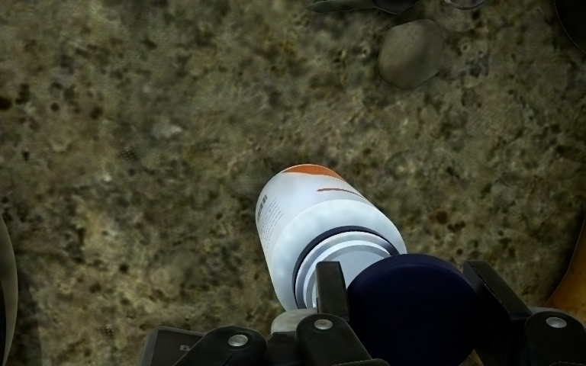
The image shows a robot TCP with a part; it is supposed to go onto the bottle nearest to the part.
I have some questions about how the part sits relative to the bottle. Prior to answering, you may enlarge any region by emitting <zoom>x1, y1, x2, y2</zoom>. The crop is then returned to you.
<zoom>240, 76, 530, 366</zoom>
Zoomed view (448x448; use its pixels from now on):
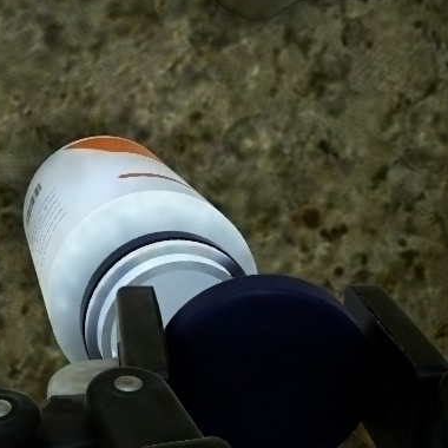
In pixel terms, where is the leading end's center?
[258, 368]
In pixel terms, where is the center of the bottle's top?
[179, 336]
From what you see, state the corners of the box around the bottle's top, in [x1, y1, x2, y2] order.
[101, 260, 256, 410]
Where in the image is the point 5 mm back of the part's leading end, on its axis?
[263, 384]
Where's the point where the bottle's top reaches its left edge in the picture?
[100, 341]
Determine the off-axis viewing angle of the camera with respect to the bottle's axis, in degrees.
28°
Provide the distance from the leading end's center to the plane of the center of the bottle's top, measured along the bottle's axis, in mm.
23 mm
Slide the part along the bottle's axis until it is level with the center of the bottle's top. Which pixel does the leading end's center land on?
[220, 320]
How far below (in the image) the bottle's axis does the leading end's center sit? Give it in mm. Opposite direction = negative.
-3
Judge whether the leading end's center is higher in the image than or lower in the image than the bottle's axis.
higher
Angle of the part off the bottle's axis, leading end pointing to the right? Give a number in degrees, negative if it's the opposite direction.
8
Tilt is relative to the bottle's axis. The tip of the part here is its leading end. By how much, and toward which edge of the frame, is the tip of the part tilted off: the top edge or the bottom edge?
8° toward the top edge
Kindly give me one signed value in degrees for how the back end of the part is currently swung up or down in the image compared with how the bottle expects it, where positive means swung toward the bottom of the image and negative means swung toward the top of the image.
+8°
